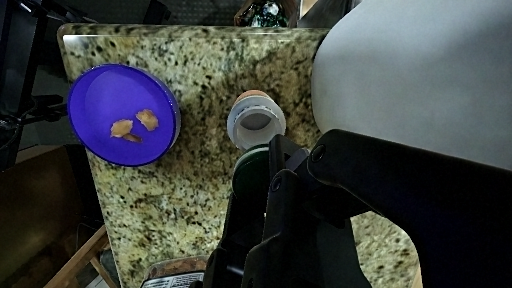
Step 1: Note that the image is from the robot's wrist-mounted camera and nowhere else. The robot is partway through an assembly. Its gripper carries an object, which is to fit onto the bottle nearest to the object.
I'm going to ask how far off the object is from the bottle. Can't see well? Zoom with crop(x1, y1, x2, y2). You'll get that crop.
crop(190, 50, 360, 220)
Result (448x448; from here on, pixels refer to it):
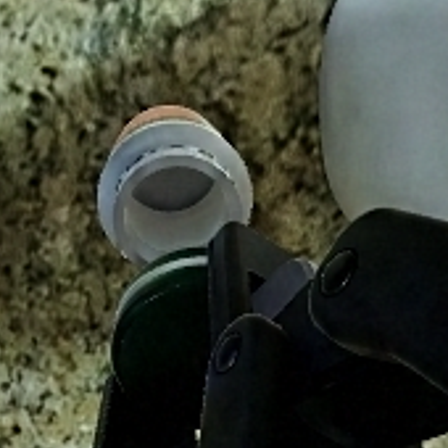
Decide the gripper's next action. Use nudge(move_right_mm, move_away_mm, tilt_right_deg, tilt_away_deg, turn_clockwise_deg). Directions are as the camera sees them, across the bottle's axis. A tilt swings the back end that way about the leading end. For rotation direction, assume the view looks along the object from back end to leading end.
nudge(-2.1, -13.4, 6, -10, 0)
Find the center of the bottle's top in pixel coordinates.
(178, 219)
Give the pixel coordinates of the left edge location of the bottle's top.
(113, 231)
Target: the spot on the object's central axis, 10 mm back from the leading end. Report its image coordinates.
(205, 351)
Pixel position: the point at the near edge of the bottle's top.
(166, 155)
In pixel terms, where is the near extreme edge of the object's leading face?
(190, 246)
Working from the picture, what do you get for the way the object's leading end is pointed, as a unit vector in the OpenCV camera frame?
[0.04, -0.48, 0.87]
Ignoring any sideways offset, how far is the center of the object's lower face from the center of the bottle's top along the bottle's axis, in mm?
Unclear at this size: roughly 38 to 54 mm. A closer look would help.
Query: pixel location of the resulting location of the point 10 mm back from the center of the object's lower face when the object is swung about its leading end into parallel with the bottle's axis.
(209, 344)
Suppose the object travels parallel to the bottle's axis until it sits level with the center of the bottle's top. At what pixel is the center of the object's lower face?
(193, 261)
